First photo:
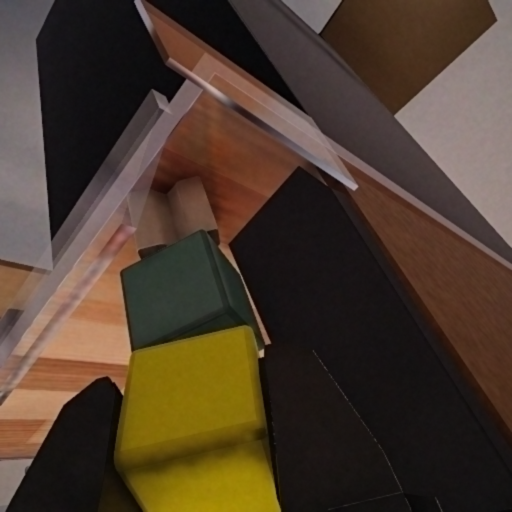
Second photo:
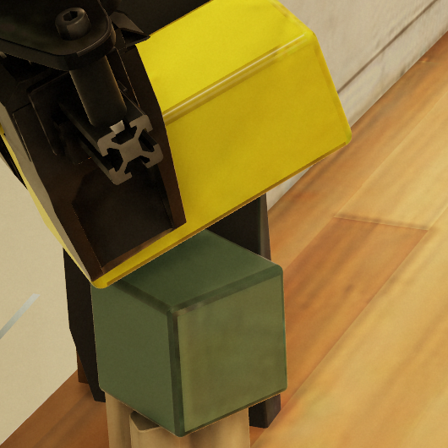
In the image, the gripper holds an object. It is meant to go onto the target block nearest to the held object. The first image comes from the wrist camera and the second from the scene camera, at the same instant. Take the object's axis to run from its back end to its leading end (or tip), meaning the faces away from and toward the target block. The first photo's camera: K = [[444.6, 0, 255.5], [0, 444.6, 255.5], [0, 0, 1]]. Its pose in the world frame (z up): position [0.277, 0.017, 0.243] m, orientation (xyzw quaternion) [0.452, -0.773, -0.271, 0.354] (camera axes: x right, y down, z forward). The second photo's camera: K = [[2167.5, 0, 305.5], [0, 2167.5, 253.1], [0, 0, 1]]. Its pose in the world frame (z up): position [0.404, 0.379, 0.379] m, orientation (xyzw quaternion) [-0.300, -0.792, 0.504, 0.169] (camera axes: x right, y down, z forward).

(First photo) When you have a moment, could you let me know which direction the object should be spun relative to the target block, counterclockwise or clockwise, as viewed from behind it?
Counterclockwise
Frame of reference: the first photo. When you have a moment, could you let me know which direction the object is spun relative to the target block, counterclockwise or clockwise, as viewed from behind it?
Clockwise
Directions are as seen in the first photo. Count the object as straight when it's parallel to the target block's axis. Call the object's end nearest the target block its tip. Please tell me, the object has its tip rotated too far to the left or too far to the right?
Too far to the right.
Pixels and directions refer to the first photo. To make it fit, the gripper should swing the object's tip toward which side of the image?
Left
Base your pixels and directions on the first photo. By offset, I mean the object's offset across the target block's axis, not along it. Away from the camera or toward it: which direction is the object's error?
Away from the camera.
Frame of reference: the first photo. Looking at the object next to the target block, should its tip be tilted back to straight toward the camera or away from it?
Its tip should be tilted back toward the camera.
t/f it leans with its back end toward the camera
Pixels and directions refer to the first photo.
true
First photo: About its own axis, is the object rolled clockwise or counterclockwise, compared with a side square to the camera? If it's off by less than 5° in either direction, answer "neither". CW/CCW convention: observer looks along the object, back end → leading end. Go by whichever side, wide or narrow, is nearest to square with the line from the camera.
counterclockwise
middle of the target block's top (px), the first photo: x=204, y=353
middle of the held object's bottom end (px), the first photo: x=220, y=417
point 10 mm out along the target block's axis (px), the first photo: x=213, y=385
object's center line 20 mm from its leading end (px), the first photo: x=225, y=491
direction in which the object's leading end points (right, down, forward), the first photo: [-0.12, -0.52, 0.84]
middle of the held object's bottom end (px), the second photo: x=200, y=185
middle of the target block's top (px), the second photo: x=185, y=264
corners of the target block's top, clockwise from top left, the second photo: x=85, y=264, x=199, y=222, x=286, y=265, x=170, y=311
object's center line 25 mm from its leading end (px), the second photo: x=160, y=91
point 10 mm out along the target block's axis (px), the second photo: x=182, y=220
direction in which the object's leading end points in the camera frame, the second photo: [0.28, 0.72, 0.64]
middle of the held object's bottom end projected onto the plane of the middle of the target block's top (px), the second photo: x=204, y=262
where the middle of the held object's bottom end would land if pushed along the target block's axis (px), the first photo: x=205, y=359
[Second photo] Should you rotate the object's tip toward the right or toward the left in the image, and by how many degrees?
Toward the left, 16°
